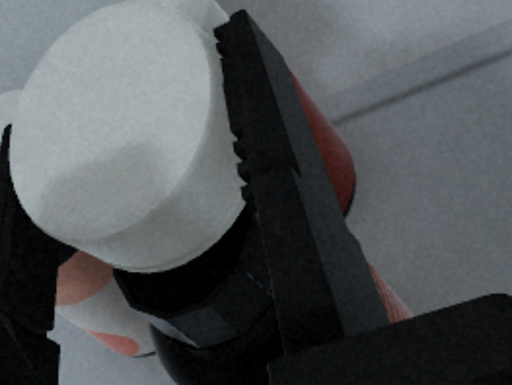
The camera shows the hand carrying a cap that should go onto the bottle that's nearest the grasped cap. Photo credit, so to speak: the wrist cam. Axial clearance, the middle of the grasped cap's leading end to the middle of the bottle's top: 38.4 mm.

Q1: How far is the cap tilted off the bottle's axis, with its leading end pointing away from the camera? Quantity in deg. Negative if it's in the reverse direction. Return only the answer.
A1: +10
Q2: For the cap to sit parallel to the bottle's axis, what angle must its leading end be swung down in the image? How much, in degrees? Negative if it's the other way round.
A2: +8
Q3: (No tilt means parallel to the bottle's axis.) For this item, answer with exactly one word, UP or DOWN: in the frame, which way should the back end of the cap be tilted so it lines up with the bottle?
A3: UP
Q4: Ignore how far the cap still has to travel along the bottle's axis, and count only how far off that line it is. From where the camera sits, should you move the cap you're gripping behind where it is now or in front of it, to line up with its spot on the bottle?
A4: Behind
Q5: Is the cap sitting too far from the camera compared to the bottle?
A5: No
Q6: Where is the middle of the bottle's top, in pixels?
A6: (180, 227)
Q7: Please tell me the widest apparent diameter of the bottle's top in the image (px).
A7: 176
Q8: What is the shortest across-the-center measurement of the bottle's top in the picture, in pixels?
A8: 130
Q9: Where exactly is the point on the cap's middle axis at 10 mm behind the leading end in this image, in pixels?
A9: (128, 125)
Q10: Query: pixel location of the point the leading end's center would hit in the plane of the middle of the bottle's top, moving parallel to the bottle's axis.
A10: (246, 233)
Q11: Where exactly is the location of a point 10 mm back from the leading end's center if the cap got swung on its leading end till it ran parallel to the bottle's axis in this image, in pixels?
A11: (128, 115)
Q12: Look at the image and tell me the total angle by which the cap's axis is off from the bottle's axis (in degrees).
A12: 13
